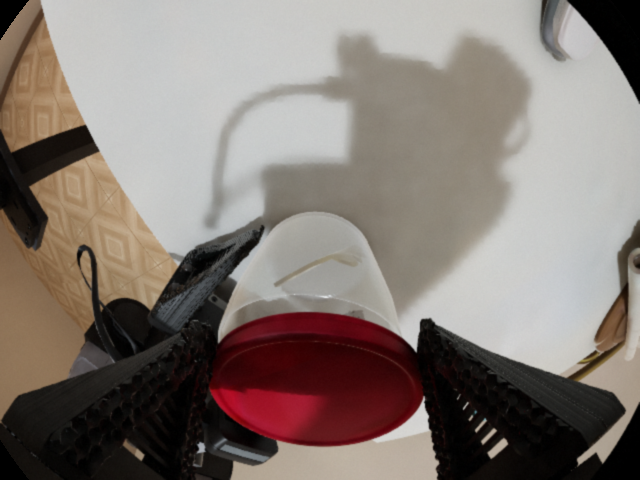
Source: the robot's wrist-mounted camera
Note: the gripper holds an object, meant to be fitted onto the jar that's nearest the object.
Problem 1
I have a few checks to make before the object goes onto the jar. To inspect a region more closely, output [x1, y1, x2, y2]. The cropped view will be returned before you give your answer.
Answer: [180, 150, 510, 480]
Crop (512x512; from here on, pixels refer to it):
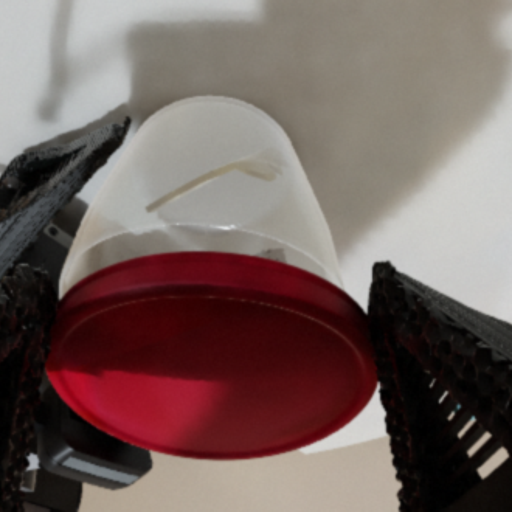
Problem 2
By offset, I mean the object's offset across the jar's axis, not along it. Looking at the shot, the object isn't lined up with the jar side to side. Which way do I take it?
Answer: Left
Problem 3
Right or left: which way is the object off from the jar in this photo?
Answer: It's off to the right.
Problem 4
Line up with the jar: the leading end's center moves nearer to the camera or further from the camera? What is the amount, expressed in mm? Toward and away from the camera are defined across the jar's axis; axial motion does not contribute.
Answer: Nearer, 4.2 mm
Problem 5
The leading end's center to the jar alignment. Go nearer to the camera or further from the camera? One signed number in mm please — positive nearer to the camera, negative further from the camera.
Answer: +4.2
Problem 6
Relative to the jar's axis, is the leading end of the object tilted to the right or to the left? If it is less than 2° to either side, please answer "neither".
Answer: neither
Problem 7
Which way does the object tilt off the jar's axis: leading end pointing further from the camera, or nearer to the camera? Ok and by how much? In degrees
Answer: Further, 8°
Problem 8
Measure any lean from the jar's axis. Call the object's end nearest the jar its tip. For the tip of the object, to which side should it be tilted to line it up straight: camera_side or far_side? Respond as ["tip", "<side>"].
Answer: ["tip", "camera_side"]
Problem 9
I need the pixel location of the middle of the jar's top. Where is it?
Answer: (200, 326)
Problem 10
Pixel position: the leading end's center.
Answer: (210, 374)
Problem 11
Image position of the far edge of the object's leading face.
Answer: (204, 439)
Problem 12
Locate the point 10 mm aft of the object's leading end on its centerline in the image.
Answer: (208, 401)
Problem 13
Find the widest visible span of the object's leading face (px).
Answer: 326 px
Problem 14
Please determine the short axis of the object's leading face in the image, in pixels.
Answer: 188 px
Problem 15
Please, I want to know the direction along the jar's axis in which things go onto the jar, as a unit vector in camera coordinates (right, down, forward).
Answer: [0.03, -0.52, 0.86]
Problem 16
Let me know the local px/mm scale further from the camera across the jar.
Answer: 1.6
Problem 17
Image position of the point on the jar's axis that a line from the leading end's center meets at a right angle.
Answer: (197, 367)
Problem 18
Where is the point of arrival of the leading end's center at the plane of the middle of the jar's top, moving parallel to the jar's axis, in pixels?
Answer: (212, 333)
